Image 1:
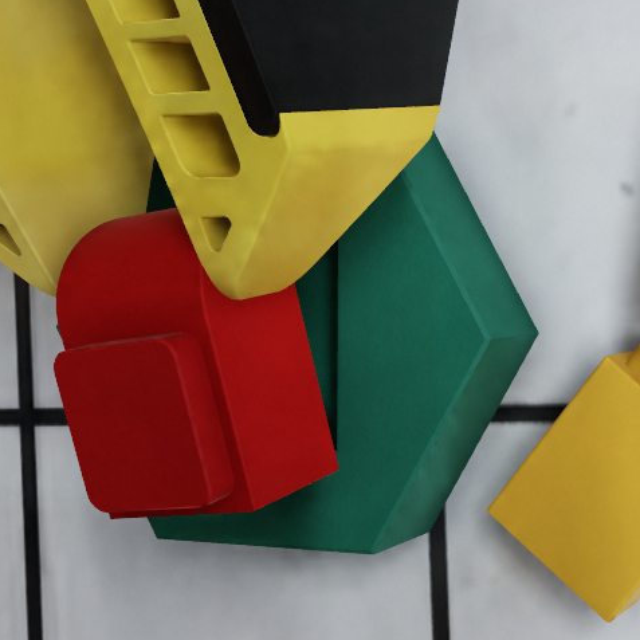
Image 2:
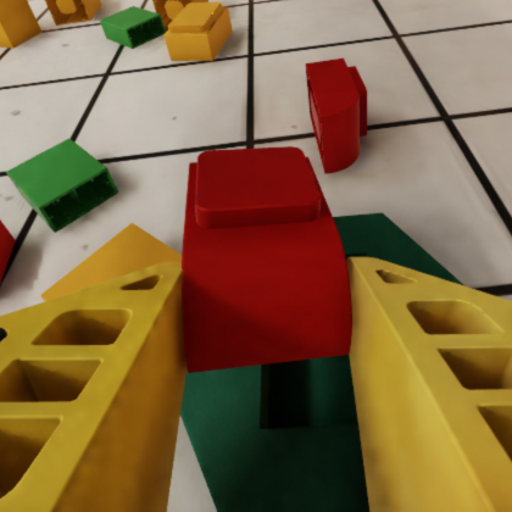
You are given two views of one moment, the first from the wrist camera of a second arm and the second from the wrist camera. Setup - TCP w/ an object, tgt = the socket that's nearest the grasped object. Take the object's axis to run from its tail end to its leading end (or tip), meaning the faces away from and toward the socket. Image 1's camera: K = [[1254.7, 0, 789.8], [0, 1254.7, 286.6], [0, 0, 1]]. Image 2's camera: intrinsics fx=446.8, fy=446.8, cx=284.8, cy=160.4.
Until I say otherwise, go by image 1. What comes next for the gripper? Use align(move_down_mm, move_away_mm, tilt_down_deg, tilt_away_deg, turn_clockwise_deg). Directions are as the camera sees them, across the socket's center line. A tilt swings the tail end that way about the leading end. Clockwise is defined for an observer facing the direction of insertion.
align(-1.1, 13.5, -10, -9, 8)
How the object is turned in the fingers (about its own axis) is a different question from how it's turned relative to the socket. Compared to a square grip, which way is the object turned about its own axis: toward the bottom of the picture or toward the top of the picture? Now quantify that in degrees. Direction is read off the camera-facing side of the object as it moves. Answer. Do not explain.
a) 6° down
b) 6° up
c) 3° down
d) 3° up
b
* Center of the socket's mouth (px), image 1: [261, 332]
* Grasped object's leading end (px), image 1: [235, 341]
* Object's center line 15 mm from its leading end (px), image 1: [164, 363]
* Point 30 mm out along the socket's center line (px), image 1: [147, 342]
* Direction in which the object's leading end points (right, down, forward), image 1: [0.36, -0.20, 0.91]
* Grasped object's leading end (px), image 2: [259, 277]
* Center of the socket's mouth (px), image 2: [321, 328]
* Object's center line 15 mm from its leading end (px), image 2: [258, 226]
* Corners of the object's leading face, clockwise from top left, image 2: [194, 222], [305, 214], [350, 354], [187, 373]
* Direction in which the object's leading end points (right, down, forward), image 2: [-0.02, 0.88, 0.48]
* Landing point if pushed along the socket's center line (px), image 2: [272, 332]
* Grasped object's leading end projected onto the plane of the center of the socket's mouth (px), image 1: [323, 333]
